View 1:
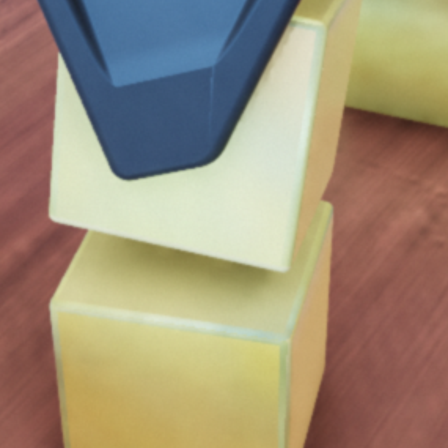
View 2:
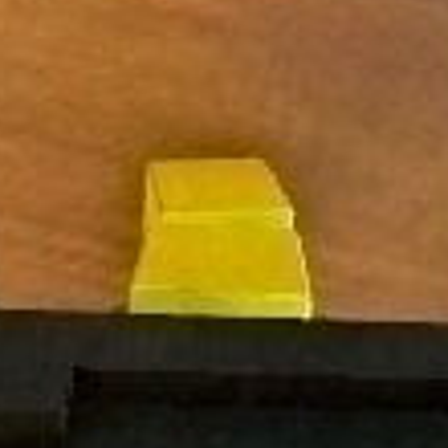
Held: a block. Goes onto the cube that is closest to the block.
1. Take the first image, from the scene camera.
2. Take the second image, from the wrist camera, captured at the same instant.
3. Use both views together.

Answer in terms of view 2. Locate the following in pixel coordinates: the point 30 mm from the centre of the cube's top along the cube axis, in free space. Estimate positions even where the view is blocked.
(258, 370)
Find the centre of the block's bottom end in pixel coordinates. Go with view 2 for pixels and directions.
(218, 298)
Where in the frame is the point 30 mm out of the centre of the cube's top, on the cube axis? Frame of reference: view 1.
(194, 30)
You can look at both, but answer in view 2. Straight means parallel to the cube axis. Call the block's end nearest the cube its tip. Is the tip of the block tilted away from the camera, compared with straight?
Yes
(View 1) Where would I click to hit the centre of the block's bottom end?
(199, 196)
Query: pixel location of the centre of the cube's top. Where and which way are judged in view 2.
(225, 279)
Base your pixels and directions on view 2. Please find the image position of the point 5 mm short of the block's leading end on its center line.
(218, 310)
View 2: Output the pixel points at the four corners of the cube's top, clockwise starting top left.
(158, 212), (295, 206), (289, 343), (152, 355)
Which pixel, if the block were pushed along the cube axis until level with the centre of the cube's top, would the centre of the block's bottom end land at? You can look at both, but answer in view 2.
(213, 282)
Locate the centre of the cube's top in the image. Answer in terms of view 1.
(198, 248)
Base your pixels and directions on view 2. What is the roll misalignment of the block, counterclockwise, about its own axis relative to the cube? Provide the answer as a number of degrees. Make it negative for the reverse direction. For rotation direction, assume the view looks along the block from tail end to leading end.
-1
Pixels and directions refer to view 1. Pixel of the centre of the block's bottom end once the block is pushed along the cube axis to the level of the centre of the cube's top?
(199, 236)
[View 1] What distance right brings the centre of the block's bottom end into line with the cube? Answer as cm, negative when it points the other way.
0.0
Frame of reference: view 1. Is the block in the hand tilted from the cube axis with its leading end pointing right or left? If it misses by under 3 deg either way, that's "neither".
Left
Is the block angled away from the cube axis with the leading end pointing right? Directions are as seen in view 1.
No
